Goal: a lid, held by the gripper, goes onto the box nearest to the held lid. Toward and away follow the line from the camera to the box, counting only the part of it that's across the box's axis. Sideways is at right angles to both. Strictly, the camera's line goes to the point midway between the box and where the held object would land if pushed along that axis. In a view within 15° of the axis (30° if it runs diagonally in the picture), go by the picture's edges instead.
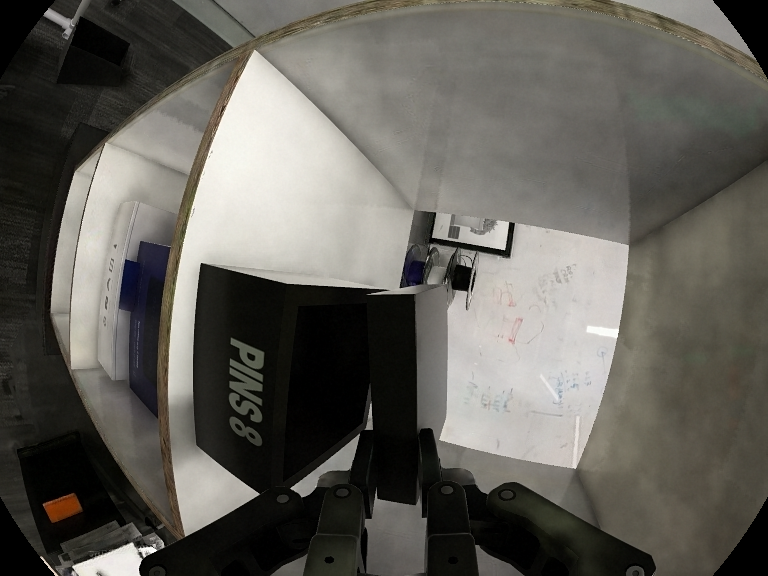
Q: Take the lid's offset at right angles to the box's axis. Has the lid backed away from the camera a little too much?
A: Yes
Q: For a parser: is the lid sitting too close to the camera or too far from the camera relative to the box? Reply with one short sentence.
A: It is too far from the camera.
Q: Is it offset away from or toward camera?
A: Away
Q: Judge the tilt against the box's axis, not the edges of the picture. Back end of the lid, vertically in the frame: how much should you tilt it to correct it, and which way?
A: 11.7°, down
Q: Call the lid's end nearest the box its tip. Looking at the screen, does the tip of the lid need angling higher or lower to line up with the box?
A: Higher
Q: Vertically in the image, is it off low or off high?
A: High
